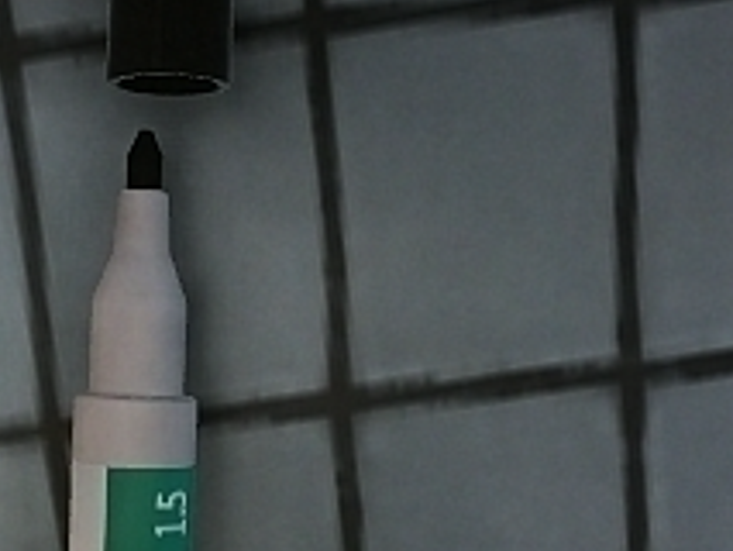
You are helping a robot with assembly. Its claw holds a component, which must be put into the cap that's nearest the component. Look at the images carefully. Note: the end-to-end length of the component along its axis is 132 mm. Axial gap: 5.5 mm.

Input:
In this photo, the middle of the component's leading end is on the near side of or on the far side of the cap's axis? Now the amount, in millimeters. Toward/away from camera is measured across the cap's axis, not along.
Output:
2.4 mm to the near side
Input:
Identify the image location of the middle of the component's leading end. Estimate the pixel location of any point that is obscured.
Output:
(145, 130)
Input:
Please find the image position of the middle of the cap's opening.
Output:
(168, 85)
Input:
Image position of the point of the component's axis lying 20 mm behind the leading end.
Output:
(139, 302)
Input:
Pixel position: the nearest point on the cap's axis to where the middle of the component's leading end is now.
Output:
(166, 134)
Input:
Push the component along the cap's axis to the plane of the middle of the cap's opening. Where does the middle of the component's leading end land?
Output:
(147, 81)
